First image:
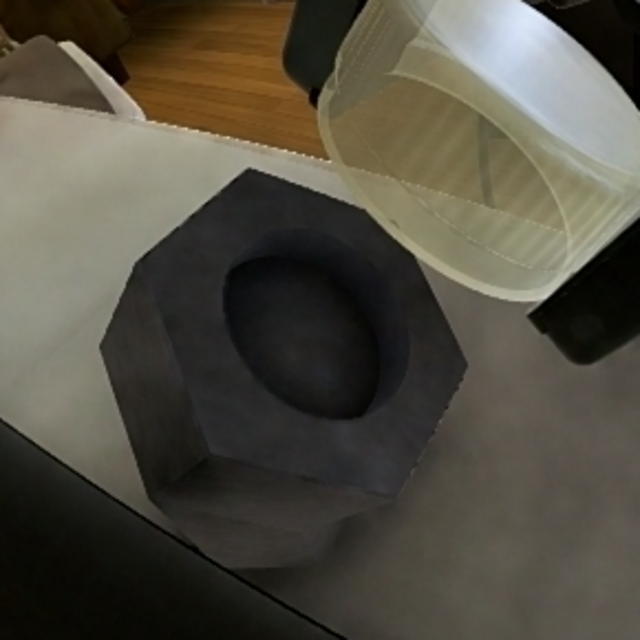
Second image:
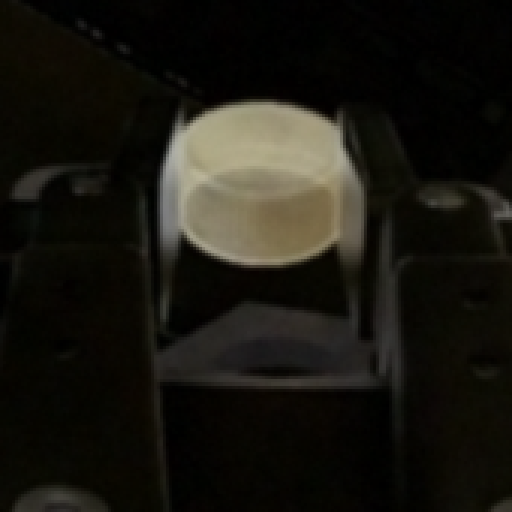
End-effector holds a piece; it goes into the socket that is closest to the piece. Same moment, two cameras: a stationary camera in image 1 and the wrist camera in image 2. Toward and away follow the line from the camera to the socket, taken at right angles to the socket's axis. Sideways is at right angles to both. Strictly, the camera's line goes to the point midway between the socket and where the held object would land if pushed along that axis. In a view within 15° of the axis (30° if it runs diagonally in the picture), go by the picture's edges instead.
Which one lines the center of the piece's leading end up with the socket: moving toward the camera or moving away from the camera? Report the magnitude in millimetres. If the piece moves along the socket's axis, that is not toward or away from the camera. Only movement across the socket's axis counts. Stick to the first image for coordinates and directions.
6.8 mm away

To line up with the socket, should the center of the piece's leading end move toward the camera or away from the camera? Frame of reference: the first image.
Away

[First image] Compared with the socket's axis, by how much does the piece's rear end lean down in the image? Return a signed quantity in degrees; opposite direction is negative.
-5

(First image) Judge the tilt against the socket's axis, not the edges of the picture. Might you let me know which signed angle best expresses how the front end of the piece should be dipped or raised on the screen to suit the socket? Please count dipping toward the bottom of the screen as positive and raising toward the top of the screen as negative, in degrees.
-5°
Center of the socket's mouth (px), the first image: (322, 317)
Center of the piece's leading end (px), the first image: (456, 170)
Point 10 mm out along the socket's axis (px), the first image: (361, 280)
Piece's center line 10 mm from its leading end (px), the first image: (519, 84)
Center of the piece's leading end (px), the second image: (261, 211)
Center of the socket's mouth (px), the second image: (273, 392)
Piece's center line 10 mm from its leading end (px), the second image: (263, 159)
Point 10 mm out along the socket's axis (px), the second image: (269, 353)
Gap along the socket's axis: 34.9 mm
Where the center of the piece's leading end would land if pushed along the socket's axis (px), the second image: (274, 365)
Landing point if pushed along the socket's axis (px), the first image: (288, 340)

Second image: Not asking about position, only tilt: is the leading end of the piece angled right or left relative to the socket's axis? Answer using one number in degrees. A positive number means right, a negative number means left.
-5

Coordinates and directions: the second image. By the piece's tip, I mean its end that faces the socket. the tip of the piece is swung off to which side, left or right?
left

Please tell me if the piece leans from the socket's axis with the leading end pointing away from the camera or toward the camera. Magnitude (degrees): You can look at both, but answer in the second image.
2 deg away

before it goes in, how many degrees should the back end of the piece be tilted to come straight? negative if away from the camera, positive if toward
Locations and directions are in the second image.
-2°
